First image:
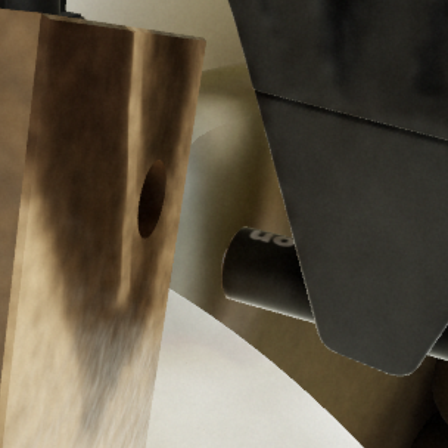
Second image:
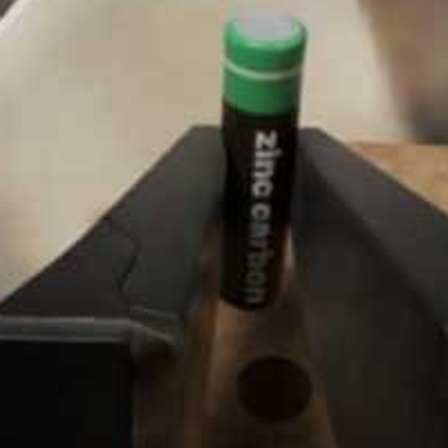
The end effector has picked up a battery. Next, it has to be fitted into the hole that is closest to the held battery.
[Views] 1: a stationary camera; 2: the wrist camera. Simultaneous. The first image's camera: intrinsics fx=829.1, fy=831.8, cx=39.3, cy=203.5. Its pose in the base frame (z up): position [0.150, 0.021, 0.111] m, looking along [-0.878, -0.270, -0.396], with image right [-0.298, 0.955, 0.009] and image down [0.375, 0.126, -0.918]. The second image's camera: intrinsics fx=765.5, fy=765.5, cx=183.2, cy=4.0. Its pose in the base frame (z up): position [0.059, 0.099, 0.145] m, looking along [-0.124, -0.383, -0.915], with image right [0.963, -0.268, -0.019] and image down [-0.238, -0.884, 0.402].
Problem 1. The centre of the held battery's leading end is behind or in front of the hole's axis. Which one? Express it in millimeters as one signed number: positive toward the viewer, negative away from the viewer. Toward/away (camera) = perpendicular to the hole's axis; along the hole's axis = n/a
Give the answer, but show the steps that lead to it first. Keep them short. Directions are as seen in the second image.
The second image: leading end at (247, 292), hole at (273, 388)
The first image: leading end at (226, 259), hole at (152, 199)
Let g be the gap along the axis, d the offset away from the second image's camera, and s the offset to the right in the second image
s ≈ -2.7 mm
In the second image it looks 12.8 mm out along the axis: 0.64 g + 0.77 d + 0.01 s = 12.8
In the first image it looks 11.8 mm out along the axis: 0.95 g + 0.12 d - 0.27 s = 11.8
Solving: g = 10.7 mm, d = 7.8 mm
Answer: -7.8
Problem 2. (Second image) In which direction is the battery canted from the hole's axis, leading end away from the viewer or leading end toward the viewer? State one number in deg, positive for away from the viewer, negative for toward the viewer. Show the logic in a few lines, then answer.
If it were straight, the battery would be seen about 46° from end-on
It's seen about 45° from end-on
Its rear end leans 46 - 45 = 1° toward the viewer, so its leading end points away from the viewer
Answer: 1
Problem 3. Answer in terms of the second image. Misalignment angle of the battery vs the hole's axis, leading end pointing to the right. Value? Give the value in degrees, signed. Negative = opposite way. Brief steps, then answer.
Leading end at (247, 292)
30 mm back along its center line: (259, 122)
If it were straight, that would be at (234, 120)
The difference has a component of 25.1 px to the right
At about 7.56 px/mm, that's 25.1 / 7.56 = 3.3 mm
Its rear end leans asin(3.3 / 30) = 6° that way, so its leading end points to the left
Answer: -6
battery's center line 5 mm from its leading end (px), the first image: (261, 268)
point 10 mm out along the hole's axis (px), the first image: (222, 213)
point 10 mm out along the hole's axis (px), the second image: (270, 336)
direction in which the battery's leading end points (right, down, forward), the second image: [-0.02, 0.91, 0.42]
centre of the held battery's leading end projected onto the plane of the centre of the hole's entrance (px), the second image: (251, 344)
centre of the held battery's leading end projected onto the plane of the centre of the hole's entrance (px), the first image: (155, 243)
